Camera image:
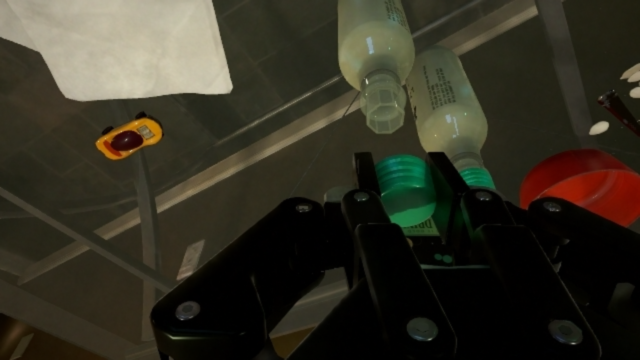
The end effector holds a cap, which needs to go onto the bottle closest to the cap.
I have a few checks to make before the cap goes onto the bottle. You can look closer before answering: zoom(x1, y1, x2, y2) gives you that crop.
zoom(280, 40, 470, 230)
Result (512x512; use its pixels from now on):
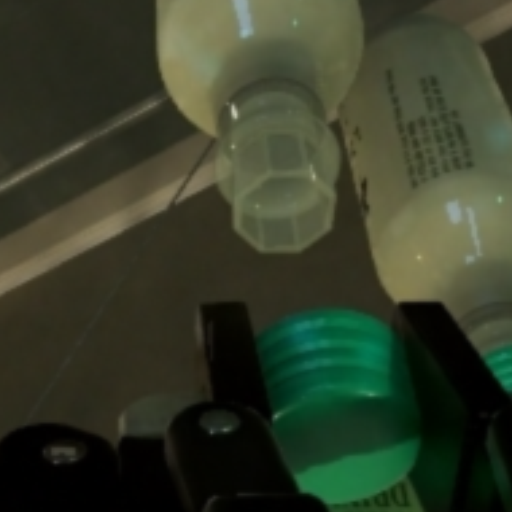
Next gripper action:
Shift the cap 2.0 mm left and 6.6 mm away from the camera. Then guide it straight on.
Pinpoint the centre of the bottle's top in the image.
(284, 212)
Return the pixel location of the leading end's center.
(320, 367)
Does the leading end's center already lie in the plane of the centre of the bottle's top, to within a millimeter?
no
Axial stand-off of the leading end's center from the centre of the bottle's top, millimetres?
50.8 mm
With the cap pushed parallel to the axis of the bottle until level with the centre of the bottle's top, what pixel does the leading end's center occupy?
(290, 182)
